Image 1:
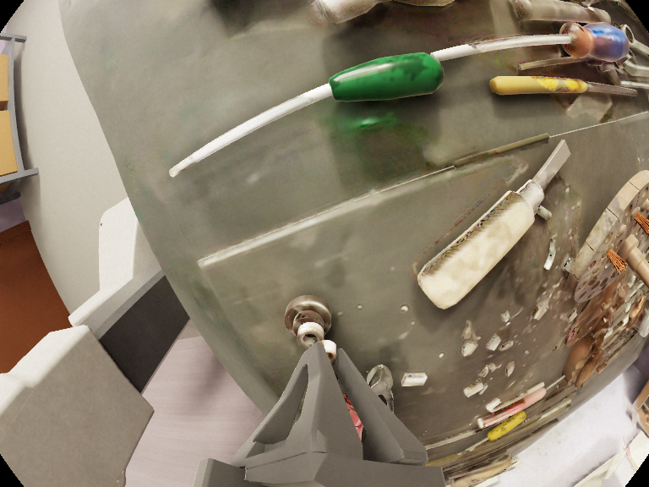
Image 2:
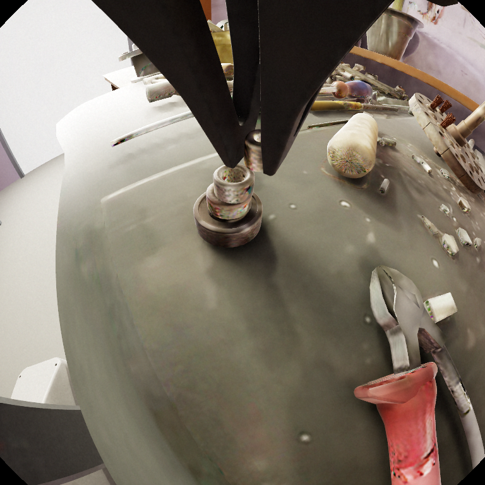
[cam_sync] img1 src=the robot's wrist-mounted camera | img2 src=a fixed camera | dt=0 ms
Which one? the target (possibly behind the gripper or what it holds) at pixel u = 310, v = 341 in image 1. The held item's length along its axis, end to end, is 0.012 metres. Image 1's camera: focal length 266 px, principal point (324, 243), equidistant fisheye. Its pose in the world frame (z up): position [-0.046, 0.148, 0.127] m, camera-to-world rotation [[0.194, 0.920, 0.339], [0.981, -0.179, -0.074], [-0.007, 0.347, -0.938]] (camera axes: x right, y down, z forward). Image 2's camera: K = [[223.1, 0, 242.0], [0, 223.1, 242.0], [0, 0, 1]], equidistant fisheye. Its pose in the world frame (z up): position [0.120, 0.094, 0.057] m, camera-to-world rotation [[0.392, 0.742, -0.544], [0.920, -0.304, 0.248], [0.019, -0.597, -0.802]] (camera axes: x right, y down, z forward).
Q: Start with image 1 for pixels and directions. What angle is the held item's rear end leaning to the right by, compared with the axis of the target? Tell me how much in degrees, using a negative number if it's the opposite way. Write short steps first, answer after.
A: Leading end at (326, 345)
10 mm back along its center line: (325, 359)
If it were straight, that would be at (326, 357)
The difference has a component of 0.8 px to the left
At about 1.83 px/mm, that's 0.8 / 1.83 = 0.4 mm
Its rear end leans asin(0.4 / 10) = 2° that way, so its leading end points to the right
Answer: -2
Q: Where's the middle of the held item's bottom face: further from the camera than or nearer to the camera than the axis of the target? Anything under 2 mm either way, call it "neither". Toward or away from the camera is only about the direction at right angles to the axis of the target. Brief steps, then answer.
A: Image 1: leading end at (326, 345), target at (310, 341)
Image 2: leading end at (258, 162), target at (233, 173)
Let g be the gap along the axis, d the offset away from image 1's camera, and s the offset to the right in image 1
s ≈ 9.5 mm
In image 1 it looks 1.6 mm out along the axis: 0.66 g + 0.75 d - 0.03 s = 1.6
In image 2 it looks 4.1 mm out along the axis: 0.81 g - 0.58 d + 0.08 s = 4.1
Solving: g = 3.6 mm, d = -0.7 mm
Answer: neither
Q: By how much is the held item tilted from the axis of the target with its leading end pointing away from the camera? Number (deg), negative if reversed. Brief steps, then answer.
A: Leading end at (326, 345)
10 mm back along its center line: (325, 359)
If it were straight, that would be at (326, 357)
The difference has a component of 2.2 px further from the camera
At about 1.26 px/mm, that's 2.2 / 1.26 = 1.7 mm
Its rear end leans asin(1.7 / 10) = 10° that way, so its leading end points nearer to the camera
Answer: -10
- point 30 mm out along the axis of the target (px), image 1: (307, 379)
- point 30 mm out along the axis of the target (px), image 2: (233, 96)
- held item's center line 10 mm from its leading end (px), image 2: (260, 142)
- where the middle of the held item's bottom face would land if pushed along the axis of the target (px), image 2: (258, 170)
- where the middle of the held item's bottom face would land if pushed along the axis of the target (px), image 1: (326, 341)
